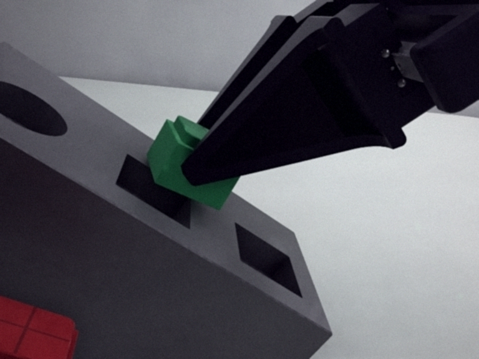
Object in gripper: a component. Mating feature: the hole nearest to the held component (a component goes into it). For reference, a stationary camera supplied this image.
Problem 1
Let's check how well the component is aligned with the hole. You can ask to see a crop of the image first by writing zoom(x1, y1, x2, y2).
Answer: zoom(30, 110, 230, 310)
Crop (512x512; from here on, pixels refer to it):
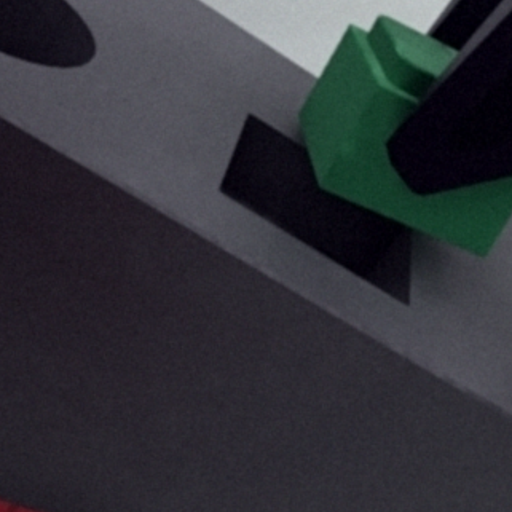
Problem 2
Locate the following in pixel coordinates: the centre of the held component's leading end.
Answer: (388, 184)
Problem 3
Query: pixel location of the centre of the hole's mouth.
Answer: (324, 204)
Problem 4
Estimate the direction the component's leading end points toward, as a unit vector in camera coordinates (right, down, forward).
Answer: [-0.52, 0.83, 0.23]
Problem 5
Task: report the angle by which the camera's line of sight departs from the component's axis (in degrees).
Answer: 73
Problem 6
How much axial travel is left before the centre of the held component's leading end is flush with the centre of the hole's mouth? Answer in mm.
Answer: 3.9 mm
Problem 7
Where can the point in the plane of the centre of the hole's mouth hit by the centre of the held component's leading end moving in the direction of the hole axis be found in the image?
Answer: (376, 201)
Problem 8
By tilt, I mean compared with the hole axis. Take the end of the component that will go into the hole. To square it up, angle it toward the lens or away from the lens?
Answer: Away from the lens
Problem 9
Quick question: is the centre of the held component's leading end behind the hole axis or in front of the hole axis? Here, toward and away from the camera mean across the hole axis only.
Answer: Behind
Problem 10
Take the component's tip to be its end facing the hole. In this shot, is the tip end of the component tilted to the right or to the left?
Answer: It's tilted to the right.
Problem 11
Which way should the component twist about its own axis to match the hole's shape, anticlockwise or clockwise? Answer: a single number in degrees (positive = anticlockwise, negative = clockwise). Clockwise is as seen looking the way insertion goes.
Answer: -11
